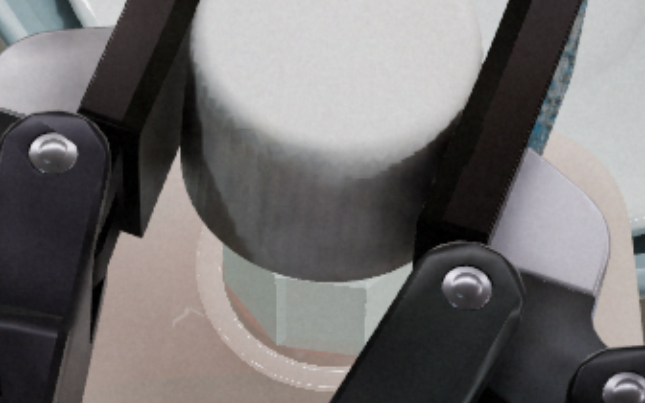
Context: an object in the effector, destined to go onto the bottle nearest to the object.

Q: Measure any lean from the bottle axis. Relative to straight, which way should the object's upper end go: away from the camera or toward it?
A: Its upper end should go toward the camera.
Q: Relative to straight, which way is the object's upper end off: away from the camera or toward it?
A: Its upper end is off away from the camera.
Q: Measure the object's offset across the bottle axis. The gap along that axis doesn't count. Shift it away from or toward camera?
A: Away
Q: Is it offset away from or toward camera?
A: Toward
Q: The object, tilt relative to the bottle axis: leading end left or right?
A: Left
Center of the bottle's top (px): (336, 182)
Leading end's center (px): (324, 161)
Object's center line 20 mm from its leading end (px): (336, 57)
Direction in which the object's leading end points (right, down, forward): [0.00, 0.54, 0.84]
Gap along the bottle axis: 15.5 mm
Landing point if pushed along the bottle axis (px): (324, 218)
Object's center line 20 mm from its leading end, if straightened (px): (325, 82)
